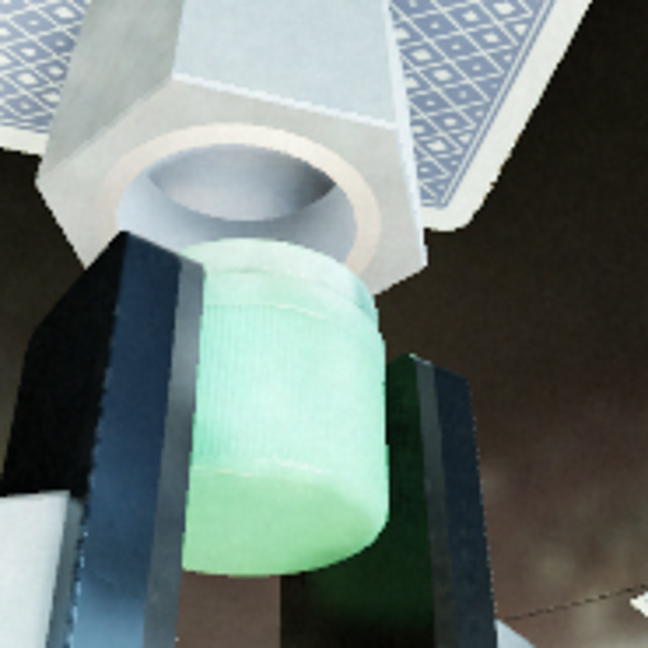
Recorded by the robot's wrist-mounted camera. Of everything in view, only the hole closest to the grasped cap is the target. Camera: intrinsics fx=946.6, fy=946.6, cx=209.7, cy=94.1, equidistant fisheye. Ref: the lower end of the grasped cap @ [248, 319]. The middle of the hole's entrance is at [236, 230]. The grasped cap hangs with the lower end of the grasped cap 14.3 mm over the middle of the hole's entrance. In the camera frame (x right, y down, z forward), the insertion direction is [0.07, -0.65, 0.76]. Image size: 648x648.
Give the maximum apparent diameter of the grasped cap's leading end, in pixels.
255 px

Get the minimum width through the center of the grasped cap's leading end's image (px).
149 px

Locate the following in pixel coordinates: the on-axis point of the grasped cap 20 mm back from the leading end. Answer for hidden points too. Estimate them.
[240, 504]

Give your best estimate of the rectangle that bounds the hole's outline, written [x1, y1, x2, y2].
[116, 144, 356, 302]

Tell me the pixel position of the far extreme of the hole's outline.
[232, 303]

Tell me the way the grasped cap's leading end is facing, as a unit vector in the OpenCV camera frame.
[0.06, -0.65, 0.76]

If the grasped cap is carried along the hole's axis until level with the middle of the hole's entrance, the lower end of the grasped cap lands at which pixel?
[254, 212]

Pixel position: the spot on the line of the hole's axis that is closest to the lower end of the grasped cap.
[228, 336]

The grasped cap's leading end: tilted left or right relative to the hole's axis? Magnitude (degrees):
Left, 1 degree

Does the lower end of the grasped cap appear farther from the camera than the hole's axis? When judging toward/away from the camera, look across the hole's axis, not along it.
No

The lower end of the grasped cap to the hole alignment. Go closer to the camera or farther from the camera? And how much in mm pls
Farther, 3 mm
